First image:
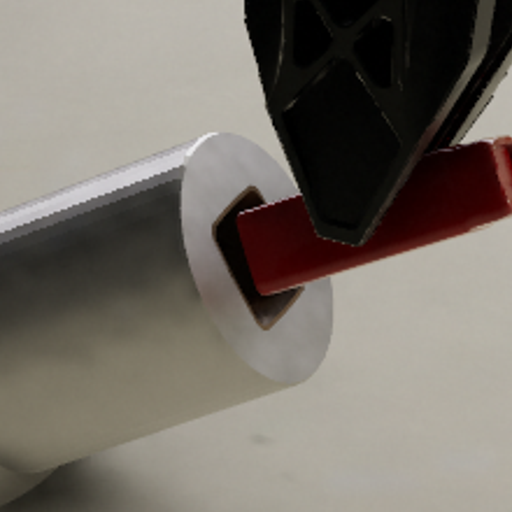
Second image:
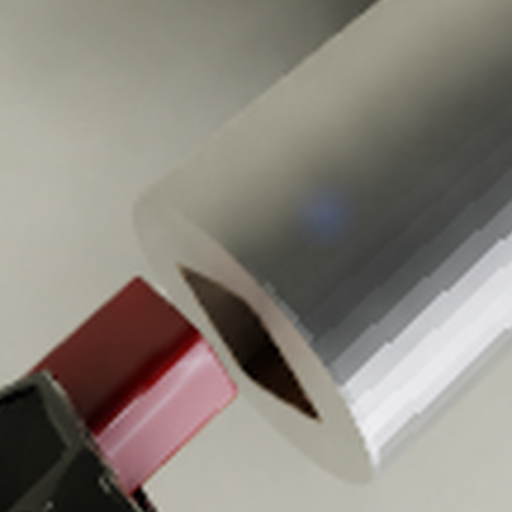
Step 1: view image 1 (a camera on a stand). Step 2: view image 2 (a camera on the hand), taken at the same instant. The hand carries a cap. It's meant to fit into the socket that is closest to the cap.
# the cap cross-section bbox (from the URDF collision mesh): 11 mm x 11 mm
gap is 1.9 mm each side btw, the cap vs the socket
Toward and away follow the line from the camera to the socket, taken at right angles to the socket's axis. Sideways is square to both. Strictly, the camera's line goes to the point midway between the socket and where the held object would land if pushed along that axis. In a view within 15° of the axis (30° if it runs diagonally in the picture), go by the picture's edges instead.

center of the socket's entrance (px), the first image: [258, 257]
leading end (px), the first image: [263, 251]
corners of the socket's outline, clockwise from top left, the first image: [254, 183], [305, 283], [263, 332], [210, 230]
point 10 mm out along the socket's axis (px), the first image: [323, 234]
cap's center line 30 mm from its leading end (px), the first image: [475, 185]
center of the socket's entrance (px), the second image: [248, 342]
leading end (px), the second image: [188, 332]
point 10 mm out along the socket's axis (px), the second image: [164, 415]
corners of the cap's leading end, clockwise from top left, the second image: [131, 266], [200, 329], [245, 399], [177, 336]
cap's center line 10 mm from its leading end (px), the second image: [101, 412]
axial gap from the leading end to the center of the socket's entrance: 4.8 mm
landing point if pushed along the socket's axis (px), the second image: [228, 298]
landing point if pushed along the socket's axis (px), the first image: [232, 262]
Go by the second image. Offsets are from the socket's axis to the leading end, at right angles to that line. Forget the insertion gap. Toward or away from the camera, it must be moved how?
Away from the camera
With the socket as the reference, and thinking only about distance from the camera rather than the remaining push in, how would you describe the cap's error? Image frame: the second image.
Closer to the camera than the target
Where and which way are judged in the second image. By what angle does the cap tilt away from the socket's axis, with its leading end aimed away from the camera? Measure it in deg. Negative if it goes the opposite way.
-5
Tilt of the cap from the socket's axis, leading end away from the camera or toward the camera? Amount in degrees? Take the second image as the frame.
toward, 5°
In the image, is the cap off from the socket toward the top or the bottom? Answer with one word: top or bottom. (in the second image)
top
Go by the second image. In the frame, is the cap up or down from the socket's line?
It's up from the line in the frame.
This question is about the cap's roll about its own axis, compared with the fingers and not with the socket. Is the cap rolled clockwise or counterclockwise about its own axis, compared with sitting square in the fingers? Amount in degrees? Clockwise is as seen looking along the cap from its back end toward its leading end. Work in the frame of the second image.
clockwise, 9°
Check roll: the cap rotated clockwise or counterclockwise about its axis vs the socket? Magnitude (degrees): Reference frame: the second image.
clockwise, 18°
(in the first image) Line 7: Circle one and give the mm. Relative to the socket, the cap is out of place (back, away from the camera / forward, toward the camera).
Forward, toward the camera, 6.5 mm
